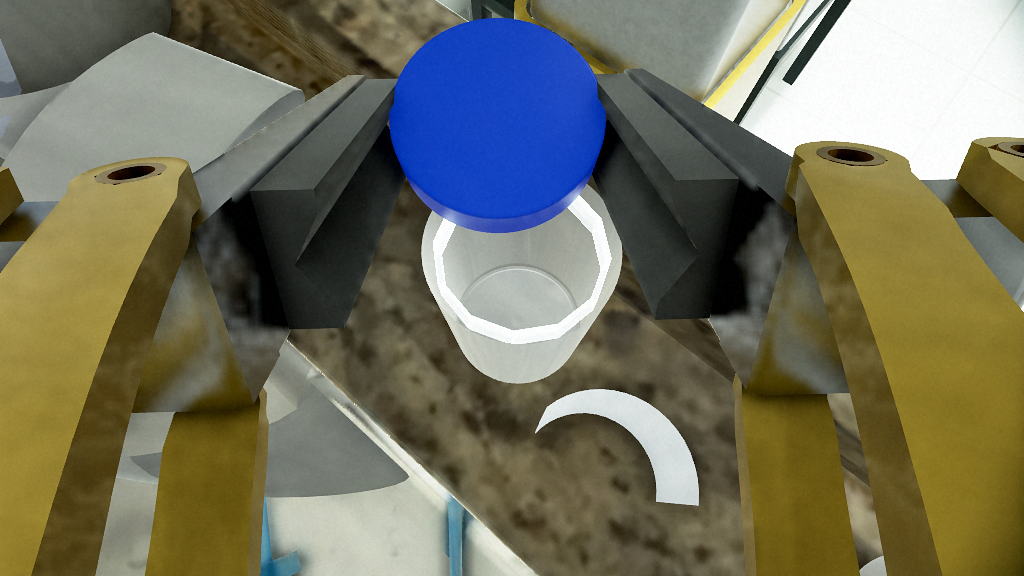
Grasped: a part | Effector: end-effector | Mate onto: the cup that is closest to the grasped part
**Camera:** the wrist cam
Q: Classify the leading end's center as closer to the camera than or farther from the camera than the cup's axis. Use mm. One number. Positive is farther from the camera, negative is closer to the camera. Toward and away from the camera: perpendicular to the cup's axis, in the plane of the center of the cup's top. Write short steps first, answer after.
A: Leading end at [498, 136], cup at [521, 250]
Gap along the axis ≈ 6.5 mm
Pushed straight on, it lands at [498, 153]
Its miss has a component of 97.0 px farther from the camera
Scale that way ≈ 3.82 px/mm
Offset = 97.0 / 3.82 = 25.4 mm
Answer: +25.4

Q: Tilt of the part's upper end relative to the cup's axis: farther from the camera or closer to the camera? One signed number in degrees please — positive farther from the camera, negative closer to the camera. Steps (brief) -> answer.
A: Leading end at [498, 136]
10 mm back along its center line: [497, 114]
If it were straight, that would be at [497, 106]
The difference has a component of 7.1 px closer to the camera
At about 3.91 px/mm, that's 7.1 / 3.91 = 1.8 mm
Its upper end leans asin(1.8 / 10) = 10° that way, so its leading end points farther from the camera
Answer: -10
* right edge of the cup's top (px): [611, 251]
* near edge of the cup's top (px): [521, 337]
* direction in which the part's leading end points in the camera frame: [-0.01, 0.18, 0.98]
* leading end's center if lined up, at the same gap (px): [522, 237]
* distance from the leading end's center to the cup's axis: 26.0 mm
